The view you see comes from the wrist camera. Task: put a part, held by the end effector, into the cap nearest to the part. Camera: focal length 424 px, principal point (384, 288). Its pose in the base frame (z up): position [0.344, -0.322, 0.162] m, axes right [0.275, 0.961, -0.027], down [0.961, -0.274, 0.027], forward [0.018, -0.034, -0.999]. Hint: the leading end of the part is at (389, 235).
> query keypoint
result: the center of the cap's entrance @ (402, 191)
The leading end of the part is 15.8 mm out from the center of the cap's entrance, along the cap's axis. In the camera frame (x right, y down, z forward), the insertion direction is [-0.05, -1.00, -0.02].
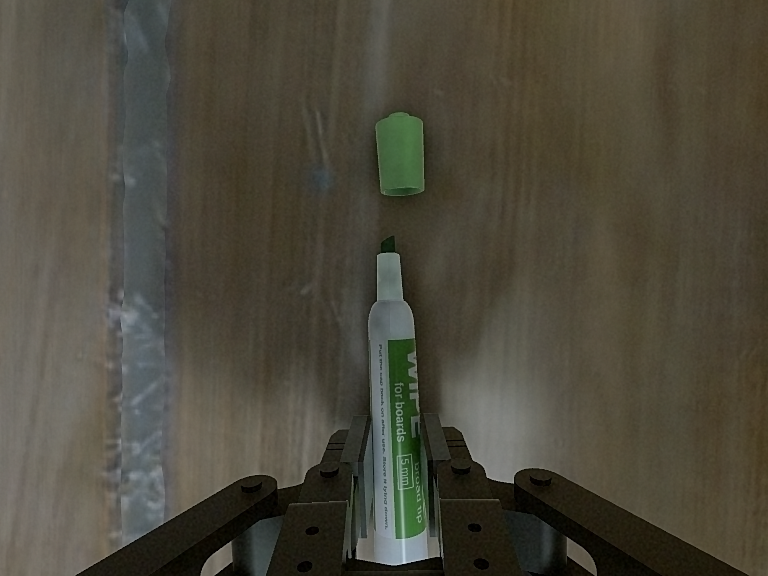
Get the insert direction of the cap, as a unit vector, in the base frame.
[-0.98, 0.22, 0.00]
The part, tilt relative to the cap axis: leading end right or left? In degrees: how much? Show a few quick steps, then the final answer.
Leading end at (389, 235)
50 mm back along its center line: (396, 377)
If it were straight, that would be at (397, 375)
The difference has a component of 1.3 px left
At about 2.83 px/mm, that's 1.3 / 2.83 = 0.5 mm
Its back end leans asin(0.5 / 50) = 1° that way, so its leading end points right
So: right, 1 degree
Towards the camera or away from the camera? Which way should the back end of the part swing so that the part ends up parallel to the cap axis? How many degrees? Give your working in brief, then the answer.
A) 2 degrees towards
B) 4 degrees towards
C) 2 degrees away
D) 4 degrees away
If it were straight, the part would be seen about 84° from end-on
It's seen about 80° from end-on
Its back end leans 84 - 80 = 4° towards the camera, so its leading end points away from the camera
So: D
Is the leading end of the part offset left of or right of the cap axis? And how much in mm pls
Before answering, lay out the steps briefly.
Leading end at (389, 235), cap at (402, 191)
Gap along the axis ≈ 15.8 mm
Pushed straight in, it lands at (387, 191)
Its miss has a component of 15.1 px left
Scale that way ≈ 2.8 px/mm
Offset = 15.1 / 2.8 = 5.4 mm
So: left, 5.4 mm
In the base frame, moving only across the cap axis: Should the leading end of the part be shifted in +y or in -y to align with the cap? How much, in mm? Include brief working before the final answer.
Move right ≈ 5.4 mm, along [0.22, 0.98, 0.01]
Move away from the camera ≈ 2.4 mm, along [0.01, 0.01, -1.00]
y: 5.4 × 0.98 + 2.4 × 0.01 = 5.3 mm
So: +y, 5.3 mm
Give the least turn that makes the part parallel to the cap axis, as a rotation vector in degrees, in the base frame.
[1, 4, 1]
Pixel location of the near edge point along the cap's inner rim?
(402, 187)
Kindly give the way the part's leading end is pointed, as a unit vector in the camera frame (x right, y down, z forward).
[-0.04, -1.00, 0.06]
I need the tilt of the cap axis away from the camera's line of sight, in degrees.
79 degrees
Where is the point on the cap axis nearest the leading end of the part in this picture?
(404, 235)
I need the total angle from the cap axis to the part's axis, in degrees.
5 degrees
